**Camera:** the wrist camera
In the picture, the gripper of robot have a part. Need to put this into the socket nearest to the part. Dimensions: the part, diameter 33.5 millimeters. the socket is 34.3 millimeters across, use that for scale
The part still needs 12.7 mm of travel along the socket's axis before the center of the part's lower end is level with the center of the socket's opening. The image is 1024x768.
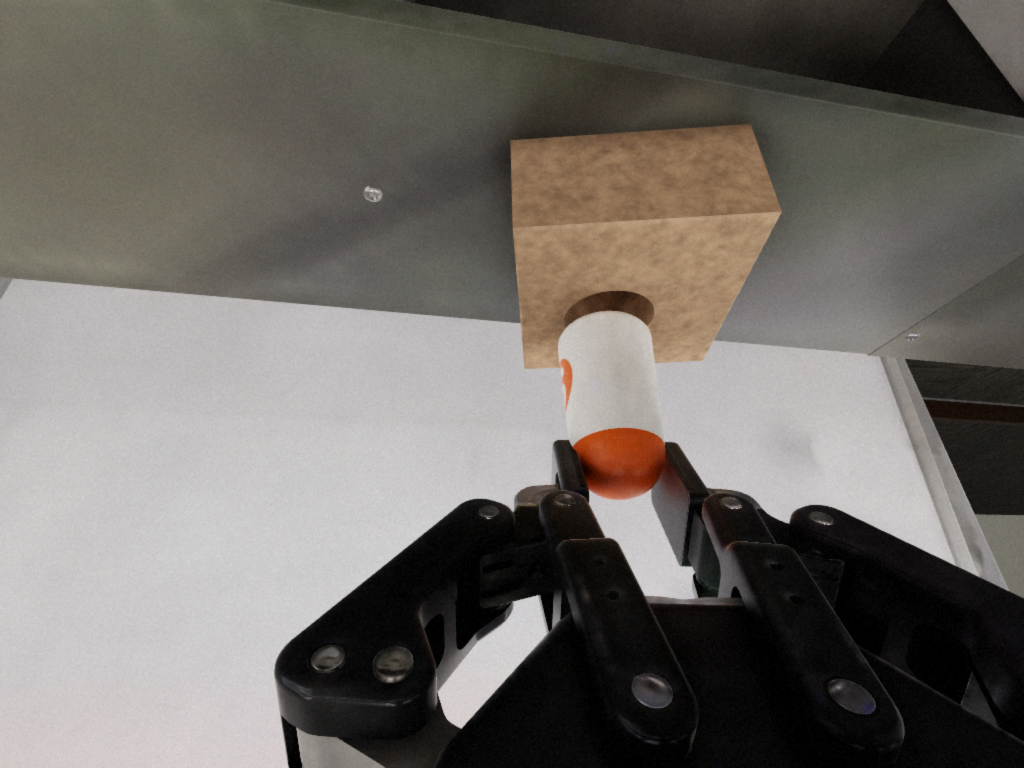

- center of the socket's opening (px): (608, 318)
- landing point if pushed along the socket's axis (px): (600, 310)
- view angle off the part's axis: 50°
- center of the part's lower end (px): (603, 339)
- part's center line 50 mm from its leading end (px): (618, 462)
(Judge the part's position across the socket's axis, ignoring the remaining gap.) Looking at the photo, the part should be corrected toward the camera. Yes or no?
No
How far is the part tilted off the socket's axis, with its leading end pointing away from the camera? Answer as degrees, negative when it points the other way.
9
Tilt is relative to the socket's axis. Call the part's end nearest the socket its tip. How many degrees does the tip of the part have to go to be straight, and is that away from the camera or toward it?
9°, toward the camera
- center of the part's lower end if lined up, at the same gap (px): (612, 346)
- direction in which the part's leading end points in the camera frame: [0.01, -0.81, 0.59]
